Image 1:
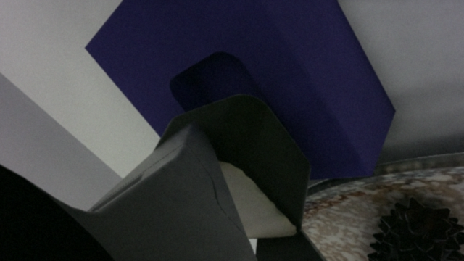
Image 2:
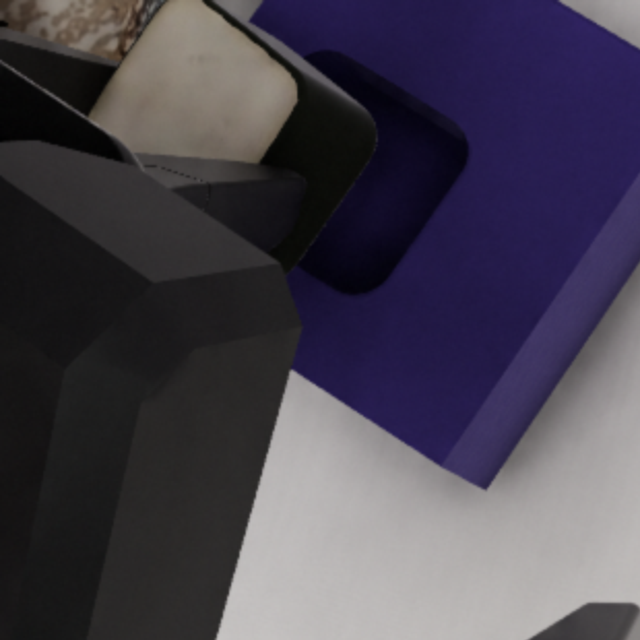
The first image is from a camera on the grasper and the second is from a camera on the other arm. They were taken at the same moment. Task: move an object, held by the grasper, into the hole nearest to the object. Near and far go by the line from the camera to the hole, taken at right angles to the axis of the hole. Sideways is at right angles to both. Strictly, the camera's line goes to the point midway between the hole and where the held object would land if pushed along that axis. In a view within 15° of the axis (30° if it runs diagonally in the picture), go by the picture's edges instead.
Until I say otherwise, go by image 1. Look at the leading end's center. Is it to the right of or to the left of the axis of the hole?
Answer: right
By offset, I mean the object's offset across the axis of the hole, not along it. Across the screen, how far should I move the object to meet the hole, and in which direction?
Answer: 10.5 mm to the left
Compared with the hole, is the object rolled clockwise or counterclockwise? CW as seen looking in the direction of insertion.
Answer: clockwise
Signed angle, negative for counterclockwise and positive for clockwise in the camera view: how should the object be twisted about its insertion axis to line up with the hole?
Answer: -6°
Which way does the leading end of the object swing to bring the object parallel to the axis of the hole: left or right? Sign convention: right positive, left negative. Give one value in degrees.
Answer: 14
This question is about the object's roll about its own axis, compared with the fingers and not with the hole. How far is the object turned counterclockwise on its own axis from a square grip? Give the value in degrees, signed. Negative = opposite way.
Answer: -6
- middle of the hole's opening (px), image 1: (227, 114)
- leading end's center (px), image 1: (239, 145)
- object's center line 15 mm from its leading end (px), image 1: (227, 181)
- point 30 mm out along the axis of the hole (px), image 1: (176, 171)
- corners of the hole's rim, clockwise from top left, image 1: (162, 83), (229, 43), (302, 150), (225, 162)
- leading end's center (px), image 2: (269, 159)
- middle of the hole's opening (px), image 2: (340, 170)
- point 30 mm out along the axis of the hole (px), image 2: (281, 112)
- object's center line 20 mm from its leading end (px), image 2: (199, 125)
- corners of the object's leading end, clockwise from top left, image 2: (261, 24), (395, 131), (277, 299), (149, 186)
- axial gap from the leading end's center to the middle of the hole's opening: 0.91 cm
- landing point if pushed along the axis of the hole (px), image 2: (287, 175)
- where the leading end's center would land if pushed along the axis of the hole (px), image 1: (252, 128)
